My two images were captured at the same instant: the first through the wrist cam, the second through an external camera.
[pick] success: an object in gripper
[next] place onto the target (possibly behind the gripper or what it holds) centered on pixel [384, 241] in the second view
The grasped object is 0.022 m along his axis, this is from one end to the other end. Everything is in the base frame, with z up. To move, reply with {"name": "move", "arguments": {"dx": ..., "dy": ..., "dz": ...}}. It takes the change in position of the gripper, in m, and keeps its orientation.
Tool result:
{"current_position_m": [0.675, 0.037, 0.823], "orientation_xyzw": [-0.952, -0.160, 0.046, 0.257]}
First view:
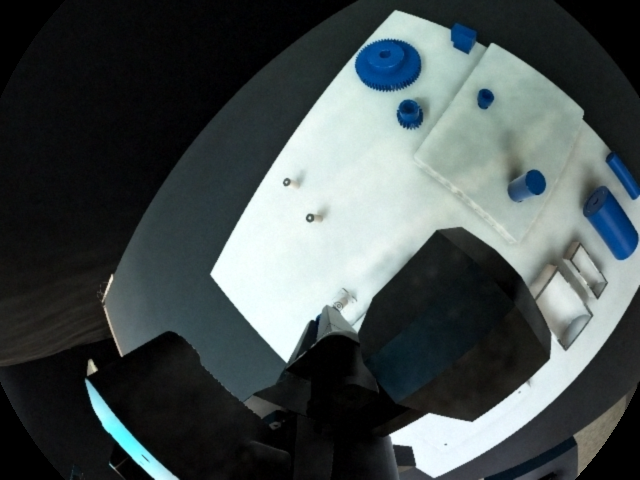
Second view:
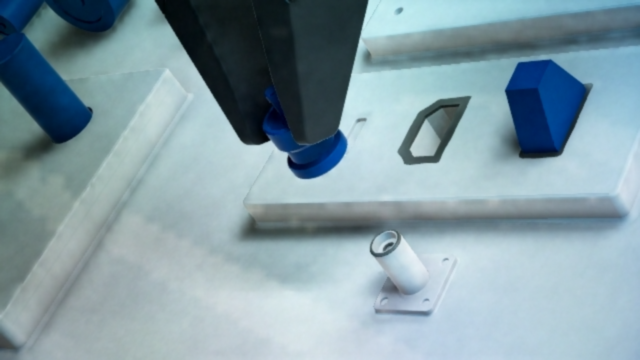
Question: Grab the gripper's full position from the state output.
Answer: [0.675, 0.037, 0.823]
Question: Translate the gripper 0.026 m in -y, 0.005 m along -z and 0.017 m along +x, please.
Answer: {"name": "move", "arguments": {"dx": 0.017, "dy": -0.026, "dz": -0.005}}
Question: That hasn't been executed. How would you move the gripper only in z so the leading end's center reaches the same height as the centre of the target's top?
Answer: {"name": "move", "arguments": {"dx": 0.000, "dy": 0.000, "dz": -0.026}}
